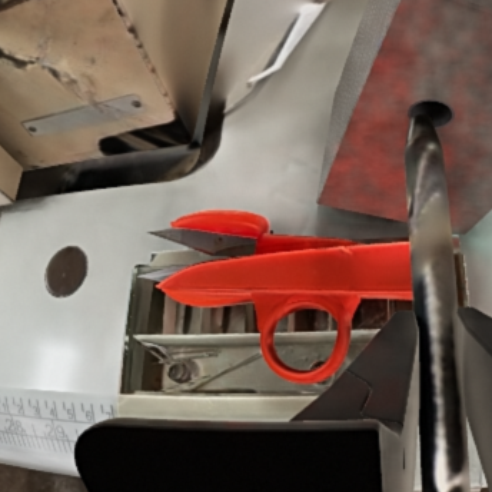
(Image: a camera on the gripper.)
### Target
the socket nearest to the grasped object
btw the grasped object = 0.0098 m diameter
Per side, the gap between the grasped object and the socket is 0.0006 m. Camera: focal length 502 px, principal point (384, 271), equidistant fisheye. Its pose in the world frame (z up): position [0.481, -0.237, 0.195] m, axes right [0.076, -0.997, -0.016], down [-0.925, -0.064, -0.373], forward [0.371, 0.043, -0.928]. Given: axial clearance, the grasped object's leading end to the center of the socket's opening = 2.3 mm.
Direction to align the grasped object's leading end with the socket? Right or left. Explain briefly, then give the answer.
Leading end at (420, 121), socket at (431, 114)
Gap along the axis ≈ 2.3 mm
Pushed straight in, it lands at (421, 115)
Its miss has a component of 10.2 px left
Scale that way ≈ 3.77 px/mm
Offset = 10.2 / 3.77 = 2.7 mm
=> right

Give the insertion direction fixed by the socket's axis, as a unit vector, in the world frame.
[1.00, 0.00, 0.00]

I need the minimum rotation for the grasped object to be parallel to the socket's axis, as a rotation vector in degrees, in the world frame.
[0, 1, -6]

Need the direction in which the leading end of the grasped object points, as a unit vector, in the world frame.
[0.99, 0.11, 0.01]

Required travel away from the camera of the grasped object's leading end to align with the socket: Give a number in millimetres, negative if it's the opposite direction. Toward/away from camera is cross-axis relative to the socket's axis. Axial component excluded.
-0.4
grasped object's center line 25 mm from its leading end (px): (427, 203)
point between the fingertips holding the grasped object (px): (428, 331)
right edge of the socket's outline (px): (452, 115)
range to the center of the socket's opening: 13.5 cm
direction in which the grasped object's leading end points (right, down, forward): [-0.03, -0.93, 0.36]
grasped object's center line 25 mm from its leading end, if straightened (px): (416, 203)
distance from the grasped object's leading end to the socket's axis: 2.8 mm
